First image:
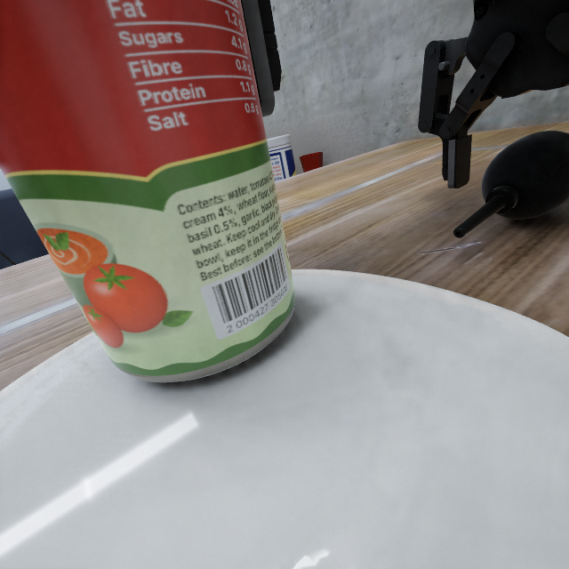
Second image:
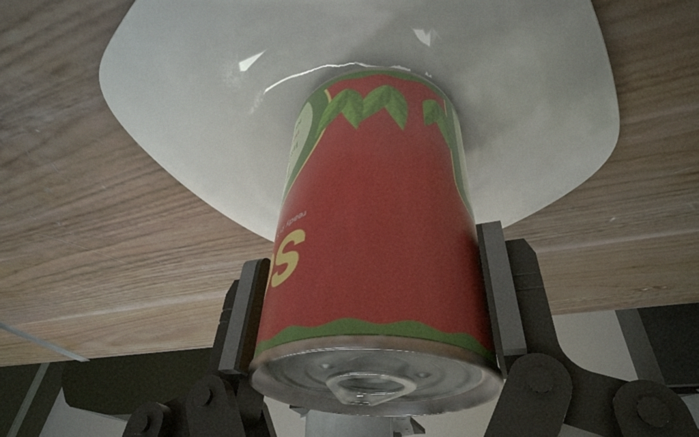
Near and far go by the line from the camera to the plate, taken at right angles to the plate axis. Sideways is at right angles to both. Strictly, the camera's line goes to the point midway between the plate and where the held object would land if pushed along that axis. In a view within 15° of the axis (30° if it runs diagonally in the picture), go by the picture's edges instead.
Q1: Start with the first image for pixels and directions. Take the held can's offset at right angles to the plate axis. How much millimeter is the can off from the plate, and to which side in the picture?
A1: 11 mm to the right

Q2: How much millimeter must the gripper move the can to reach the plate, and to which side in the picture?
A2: 11 mm to the left

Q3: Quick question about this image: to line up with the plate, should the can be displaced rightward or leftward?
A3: It should be displaced leftward.

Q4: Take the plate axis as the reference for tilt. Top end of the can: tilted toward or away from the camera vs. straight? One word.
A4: toward

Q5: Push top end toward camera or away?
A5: away

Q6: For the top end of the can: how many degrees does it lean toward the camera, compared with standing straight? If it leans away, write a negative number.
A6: +2°

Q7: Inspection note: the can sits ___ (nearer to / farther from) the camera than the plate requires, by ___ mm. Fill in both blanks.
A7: Farther from, 22 mm

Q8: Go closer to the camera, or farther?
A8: Closer.
